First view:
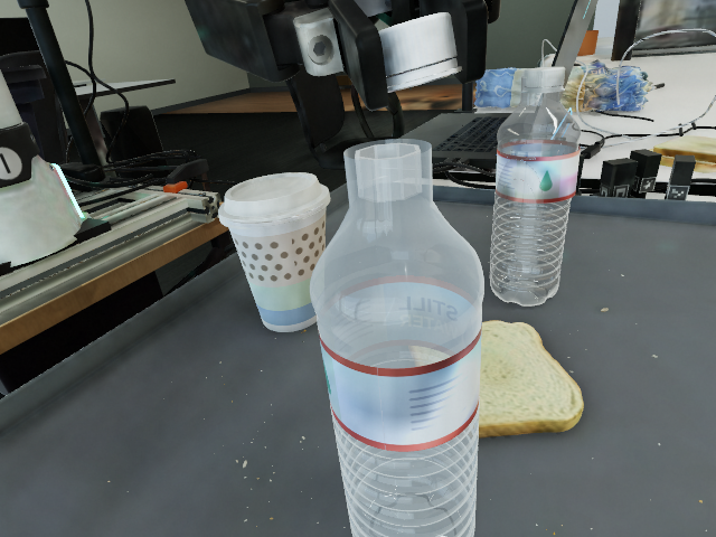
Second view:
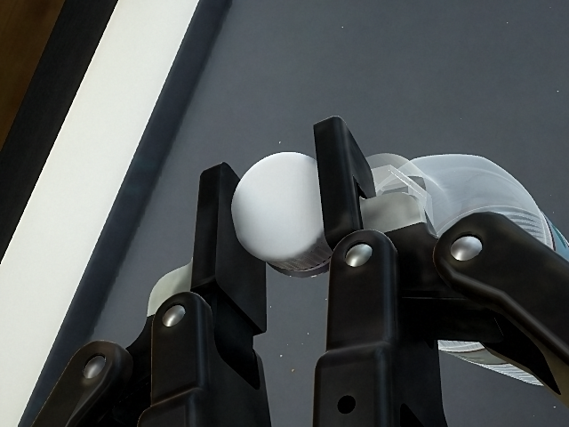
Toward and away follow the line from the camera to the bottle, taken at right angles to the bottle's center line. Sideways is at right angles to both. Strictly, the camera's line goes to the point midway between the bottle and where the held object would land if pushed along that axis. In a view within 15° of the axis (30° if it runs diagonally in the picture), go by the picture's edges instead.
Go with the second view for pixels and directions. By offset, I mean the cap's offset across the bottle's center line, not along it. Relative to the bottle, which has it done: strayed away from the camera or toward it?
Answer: away
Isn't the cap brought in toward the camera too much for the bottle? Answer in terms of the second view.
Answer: No
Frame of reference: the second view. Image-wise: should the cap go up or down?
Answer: Up
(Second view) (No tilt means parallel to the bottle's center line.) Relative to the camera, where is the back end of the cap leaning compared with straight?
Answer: Toward the camera
